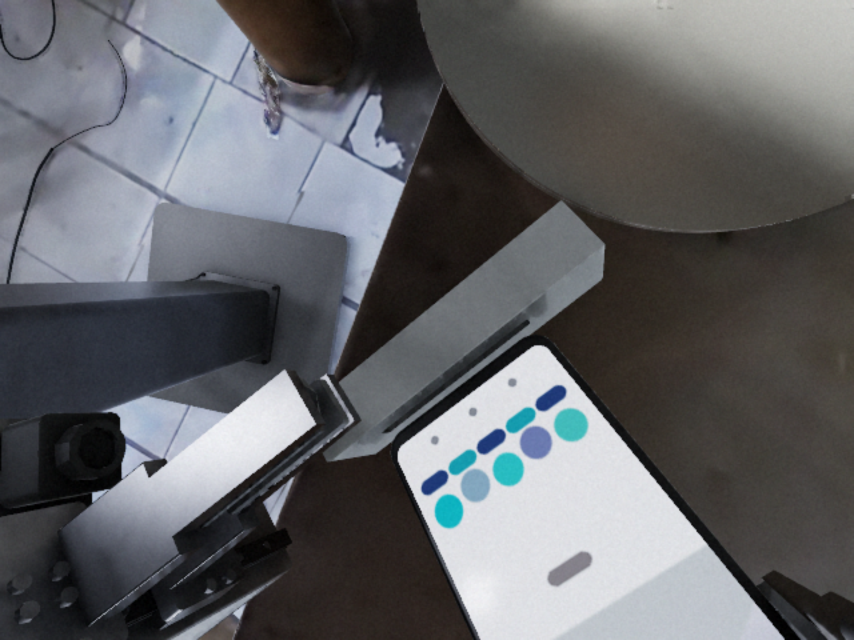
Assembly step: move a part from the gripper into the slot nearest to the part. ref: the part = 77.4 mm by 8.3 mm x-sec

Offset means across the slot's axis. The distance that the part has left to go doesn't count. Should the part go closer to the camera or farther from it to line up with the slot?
Farther
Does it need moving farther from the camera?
Yes.
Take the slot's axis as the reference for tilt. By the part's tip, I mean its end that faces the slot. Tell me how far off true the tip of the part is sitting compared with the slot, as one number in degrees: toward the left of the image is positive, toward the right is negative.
-3°
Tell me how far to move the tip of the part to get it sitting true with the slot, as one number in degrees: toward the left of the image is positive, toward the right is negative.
3°
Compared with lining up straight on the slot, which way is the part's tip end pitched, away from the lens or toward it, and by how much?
Away from the lens, 13°
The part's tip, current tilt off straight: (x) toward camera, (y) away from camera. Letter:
y
